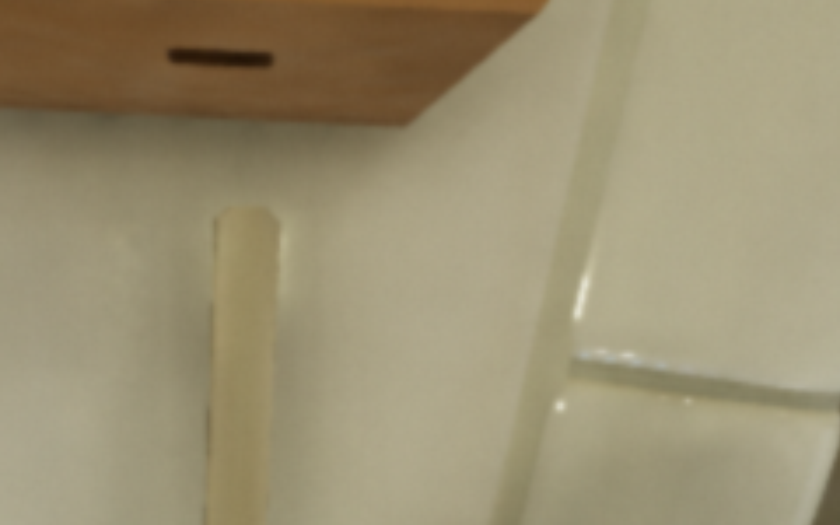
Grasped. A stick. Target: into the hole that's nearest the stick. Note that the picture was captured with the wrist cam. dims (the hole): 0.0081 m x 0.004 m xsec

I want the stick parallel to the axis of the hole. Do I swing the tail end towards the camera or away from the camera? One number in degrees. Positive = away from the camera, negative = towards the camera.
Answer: 5
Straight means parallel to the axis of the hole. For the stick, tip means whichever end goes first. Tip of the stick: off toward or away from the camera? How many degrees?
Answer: Away, 5°
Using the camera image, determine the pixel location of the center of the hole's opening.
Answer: x=221, y=58
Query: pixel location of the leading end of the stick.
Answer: x=248, y=207
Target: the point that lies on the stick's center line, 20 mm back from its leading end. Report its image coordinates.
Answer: x=235, y=453
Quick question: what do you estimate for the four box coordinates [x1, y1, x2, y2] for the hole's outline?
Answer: [166, 48, 274, 67]
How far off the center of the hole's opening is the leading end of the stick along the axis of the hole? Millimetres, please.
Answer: 10.7 mm
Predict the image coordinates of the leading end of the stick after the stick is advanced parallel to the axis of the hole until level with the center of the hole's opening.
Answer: x=255, y=60
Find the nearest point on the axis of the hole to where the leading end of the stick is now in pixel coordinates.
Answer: x=215, y=205
